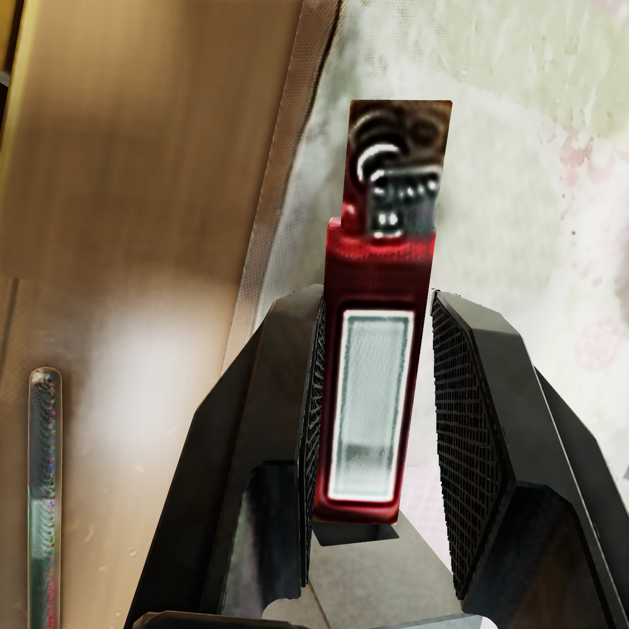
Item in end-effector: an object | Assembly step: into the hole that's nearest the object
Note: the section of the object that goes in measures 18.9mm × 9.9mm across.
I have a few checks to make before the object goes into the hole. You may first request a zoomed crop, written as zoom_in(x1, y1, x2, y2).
zoom_in(160, 180, 540, 560)
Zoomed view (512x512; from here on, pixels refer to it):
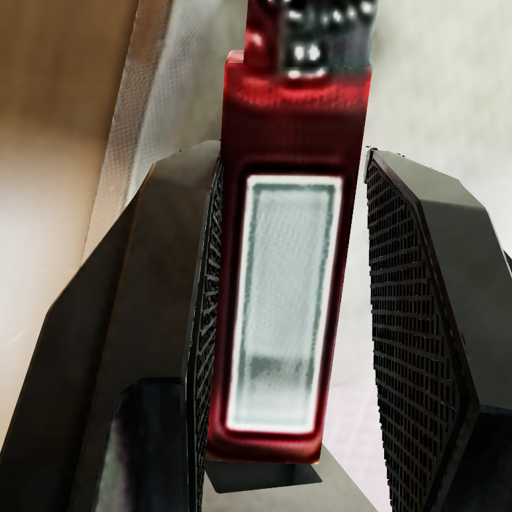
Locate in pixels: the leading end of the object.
(261, 446)
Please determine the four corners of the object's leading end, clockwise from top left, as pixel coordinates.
(208, 422), (315, 430), (319, 473), (203, 463)
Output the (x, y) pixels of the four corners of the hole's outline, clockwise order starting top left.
(196, 454), (297, 446), (324, 482), (216, 494)
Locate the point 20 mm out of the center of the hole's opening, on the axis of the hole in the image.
(277, 361)
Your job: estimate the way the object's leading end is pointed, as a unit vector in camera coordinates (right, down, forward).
[-0.03, 0.93, 0.38]
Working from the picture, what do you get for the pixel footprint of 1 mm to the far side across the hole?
3.4
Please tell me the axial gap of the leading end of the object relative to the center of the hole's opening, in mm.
4.3
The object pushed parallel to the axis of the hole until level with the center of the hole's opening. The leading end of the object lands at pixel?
(257, 469)
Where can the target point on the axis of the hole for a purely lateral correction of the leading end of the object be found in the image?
(263, 445)
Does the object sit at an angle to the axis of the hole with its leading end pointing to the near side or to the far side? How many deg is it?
11 degrees to the far side
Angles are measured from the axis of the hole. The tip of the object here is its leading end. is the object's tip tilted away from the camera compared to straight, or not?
yes
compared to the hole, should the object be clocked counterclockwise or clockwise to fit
counterclockwise
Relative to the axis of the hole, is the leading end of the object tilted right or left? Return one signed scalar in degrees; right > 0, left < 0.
4
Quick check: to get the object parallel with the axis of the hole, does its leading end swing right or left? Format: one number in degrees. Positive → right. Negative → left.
-4
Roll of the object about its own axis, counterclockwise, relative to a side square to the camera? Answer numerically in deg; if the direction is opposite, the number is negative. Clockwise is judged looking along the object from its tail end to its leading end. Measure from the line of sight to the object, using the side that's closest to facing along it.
3
